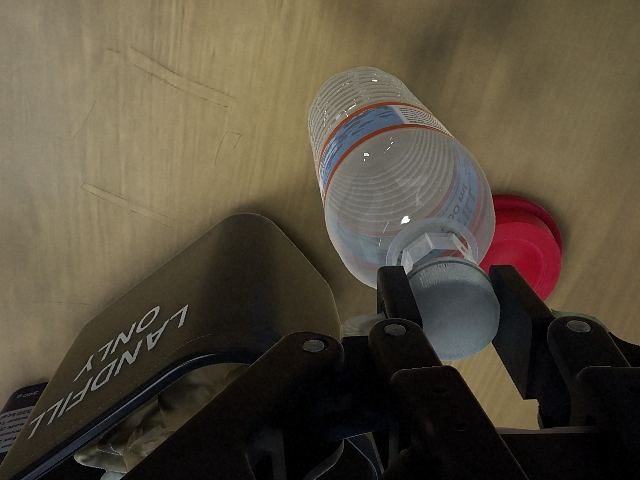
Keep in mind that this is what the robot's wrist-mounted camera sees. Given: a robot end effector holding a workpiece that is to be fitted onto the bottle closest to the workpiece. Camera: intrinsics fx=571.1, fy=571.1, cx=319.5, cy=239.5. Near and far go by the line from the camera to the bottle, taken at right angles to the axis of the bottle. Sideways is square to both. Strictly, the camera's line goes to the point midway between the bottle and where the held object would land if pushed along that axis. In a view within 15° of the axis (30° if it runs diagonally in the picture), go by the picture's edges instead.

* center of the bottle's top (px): [440, 276]
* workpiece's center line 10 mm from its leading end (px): [450, 318]
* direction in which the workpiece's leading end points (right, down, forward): [0.01, -0.43, 0.90]
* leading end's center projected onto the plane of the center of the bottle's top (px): [434, 279]
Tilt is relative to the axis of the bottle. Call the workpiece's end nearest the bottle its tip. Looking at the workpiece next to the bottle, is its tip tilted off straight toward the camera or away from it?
Its tip is tilted off away from the camera.
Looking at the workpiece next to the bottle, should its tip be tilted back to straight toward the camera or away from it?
Its tip should be tilted back toward the camera.
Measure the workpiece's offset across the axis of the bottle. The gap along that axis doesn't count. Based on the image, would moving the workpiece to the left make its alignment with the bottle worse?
Yes
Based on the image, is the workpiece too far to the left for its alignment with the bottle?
Yes
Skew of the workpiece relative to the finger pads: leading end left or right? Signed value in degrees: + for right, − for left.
0
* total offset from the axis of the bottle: 2.3 mm
